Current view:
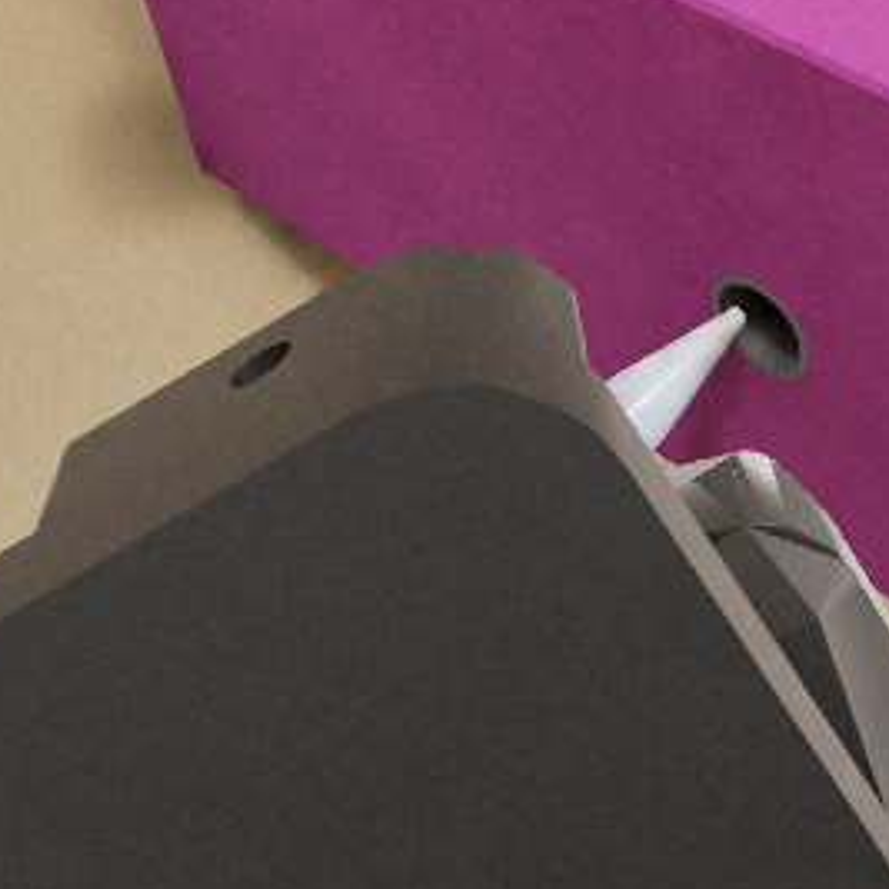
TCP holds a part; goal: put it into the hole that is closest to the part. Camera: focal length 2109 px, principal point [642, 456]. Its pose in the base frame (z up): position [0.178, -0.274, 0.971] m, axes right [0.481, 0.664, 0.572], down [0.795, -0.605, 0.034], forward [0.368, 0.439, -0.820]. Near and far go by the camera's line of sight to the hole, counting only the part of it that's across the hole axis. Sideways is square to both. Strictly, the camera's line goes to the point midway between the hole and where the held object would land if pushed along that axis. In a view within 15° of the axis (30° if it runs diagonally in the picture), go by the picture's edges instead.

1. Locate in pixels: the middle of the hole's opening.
[759, 327]

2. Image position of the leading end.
[739, 314]

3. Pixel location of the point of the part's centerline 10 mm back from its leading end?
[663, 384]

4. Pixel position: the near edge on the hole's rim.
[780, 309]

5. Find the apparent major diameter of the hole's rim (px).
107 px

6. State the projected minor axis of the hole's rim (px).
55 px

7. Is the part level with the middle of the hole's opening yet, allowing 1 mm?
Yes

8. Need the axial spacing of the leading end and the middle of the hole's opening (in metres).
0.0004 m

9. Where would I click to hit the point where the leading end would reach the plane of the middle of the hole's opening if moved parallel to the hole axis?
[742, 311]

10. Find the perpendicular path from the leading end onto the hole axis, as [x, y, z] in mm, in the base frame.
[1.8, 0.0, 1.1]

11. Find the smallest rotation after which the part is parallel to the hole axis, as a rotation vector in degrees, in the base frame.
[-4, 0, -3]

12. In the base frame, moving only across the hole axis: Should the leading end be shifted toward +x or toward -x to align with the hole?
+x

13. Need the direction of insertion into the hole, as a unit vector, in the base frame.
[0.00, 1.00, 0.00]

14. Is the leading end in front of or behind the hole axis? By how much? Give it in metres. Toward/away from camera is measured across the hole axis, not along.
Behind, 0.0003 m
